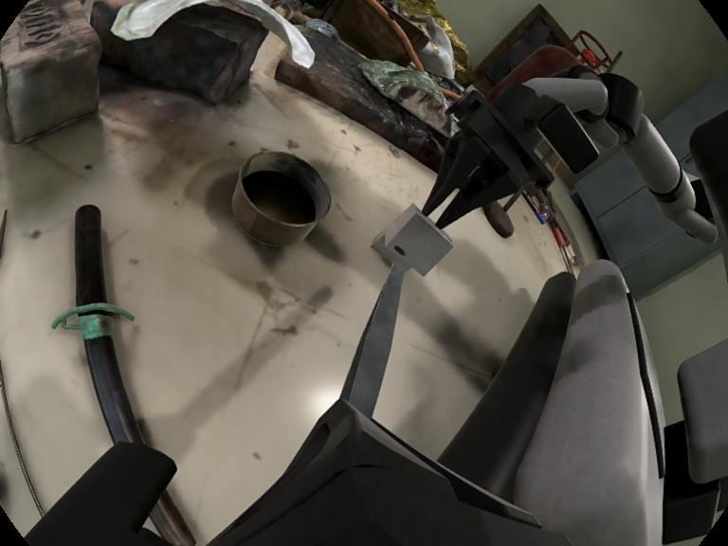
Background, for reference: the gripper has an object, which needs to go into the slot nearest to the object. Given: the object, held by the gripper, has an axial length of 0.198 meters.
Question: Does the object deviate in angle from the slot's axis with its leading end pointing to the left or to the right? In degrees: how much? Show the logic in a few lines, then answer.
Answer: Leading end at [399, 264]
50 mm back along its center line: [390, 294]
If it were straight, that would be at [402, 296]
The difference has a component of 11.7 px to the left
At about 1.5 px/mm, that's 11.7 / 1.5 = 7.8 mm
Its tail end leans asin(7.8 / 50) = 9° that way, so its leading end points to the right
Final answer: 9° right
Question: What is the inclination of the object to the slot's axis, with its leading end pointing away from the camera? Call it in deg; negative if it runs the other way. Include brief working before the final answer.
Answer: Leading end at [399, 264]
50 mm back along its center line: [390, 294]
If it were straight, that would be at [402, 296]
The difference has a component of 2.7 px nearer to the camera
At about 1.3 px/mm, that's 2.7 / 1.3 = 2.1 mm
Its tail end leans asin(2.1 / 50) = 2° that way, so its leading end points further from the camera
Final answer: 2
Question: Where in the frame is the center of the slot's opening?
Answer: [400, 250]
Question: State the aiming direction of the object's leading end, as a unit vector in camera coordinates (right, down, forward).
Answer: [0.22, -0.41, 0.88]
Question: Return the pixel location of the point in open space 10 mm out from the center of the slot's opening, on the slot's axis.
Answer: [400, 254]
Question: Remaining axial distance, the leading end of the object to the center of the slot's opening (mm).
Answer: 32.6 mm
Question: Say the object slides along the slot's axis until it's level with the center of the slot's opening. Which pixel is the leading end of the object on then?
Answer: [397, 250]
